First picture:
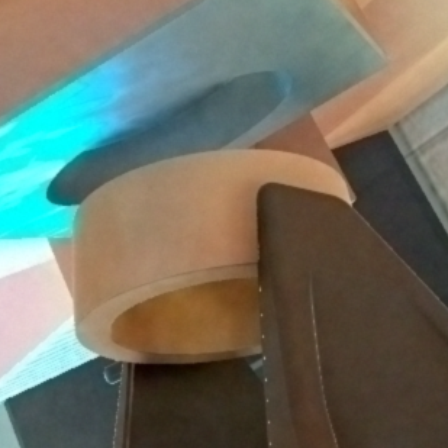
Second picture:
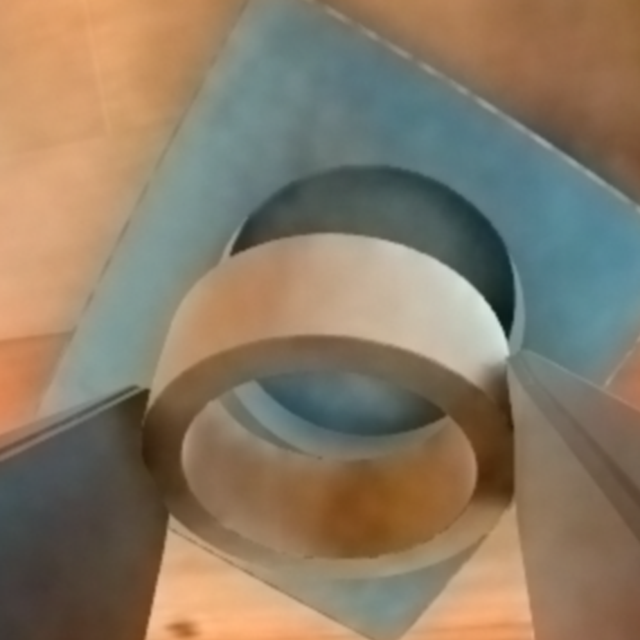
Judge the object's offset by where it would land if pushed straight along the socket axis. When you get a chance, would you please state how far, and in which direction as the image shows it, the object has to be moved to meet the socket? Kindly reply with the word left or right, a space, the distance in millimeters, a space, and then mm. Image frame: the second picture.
right 2.6 mm
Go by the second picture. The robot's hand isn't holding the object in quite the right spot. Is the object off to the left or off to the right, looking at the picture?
It's off to the left.
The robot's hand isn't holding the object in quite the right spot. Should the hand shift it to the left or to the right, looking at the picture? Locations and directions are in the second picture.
It should shift it to the right.
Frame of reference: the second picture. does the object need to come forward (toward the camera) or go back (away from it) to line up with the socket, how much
forward, 2.3 mm
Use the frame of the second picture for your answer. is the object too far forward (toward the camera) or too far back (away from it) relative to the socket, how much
too far back, 2.3 mm
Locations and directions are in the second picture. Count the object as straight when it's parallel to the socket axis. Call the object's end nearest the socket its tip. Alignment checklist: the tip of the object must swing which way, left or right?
right
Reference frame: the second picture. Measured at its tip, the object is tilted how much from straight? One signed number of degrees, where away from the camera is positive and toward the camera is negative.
-22.9°
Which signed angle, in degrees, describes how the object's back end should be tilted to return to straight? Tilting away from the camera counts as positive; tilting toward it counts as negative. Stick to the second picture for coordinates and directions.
-22.9°
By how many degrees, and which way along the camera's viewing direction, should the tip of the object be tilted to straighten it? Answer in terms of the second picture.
22.9° away from the camera
